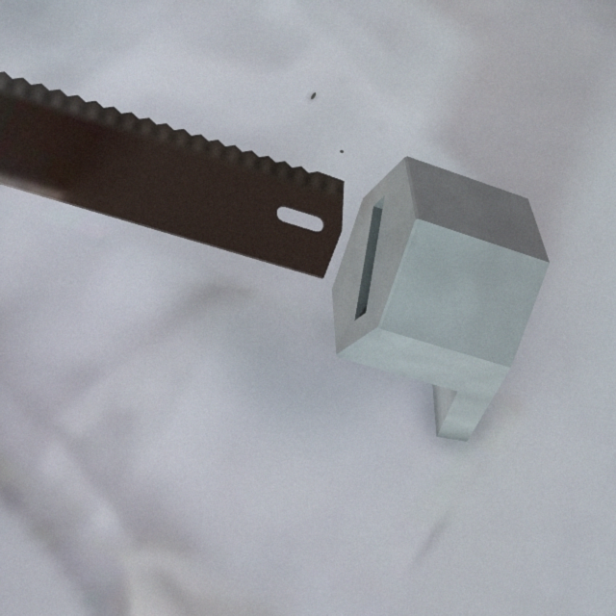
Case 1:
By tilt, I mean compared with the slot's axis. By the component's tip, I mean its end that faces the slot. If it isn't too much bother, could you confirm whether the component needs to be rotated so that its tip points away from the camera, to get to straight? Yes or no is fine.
Yes
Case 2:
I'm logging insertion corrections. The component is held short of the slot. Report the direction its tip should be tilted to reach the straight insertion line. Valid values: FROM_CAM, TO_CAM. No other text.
FROM_CAM
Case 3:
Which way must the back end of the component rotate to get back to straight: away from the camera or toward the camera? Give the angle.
Toward the camera, 2.8°
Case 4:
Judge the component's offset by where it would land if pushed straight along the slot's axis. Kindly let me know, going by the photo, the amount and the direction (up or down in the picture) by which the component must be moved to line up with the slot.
Down, 3.8 mm
